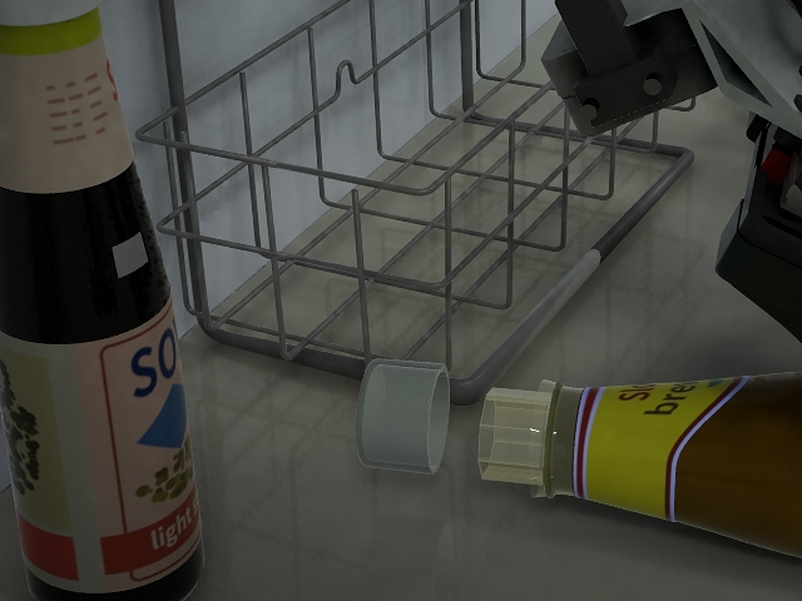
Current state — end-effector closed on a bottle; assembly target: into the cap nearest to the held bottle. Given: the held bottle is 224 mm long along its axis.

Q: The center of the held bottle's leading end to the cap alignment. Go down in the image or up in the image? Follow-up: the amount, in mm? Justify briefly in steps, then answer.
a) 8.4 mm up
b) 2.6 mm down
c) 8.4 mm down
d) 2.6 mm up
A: Leading end at (487, 433), cap at (438, 419)
Gap along the axis ≈ 14.1 mm
Pushed straight in, it lands at (438, 428)
Its miss has a component of 9.0 px down in the image
Scale that way ≈ 3.5 px/mm
Offset = 9.0 / 3.5 = 2.6 mm
=> d

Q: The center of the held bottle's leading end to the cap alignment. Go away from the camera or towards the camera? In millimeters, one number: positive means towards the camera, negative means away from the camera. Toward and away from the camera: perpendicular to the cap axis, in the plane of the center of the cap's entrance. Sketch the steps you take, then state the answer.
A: Leading end at (487, 433), cap at (438, 419)
Gap along the axis ≈ 14.1 mm
Pushed straight in, it lands at (438, 428)
Its miss has a component of 0.9 px away from the camera
Scale that way ≈ 0.65 px/mm
Offset = 0.9 / 0.65 = 1.4 mm
=> 1.4

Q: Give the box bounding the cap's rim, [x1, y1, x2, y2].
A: [428, 371, 448, 467]

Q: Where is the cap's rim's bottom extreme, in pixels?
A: (434, 468)

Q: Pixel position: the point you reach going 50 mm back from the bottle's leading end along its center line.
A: (663, 449)

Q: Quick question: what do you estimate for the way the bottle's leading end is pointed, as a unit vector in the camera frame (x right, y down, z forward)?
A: [-0.97, -0.08, 0.23]

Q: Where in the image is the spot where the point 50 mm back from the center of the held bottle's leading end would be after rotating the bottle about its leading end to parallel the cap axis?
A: (663, 450)
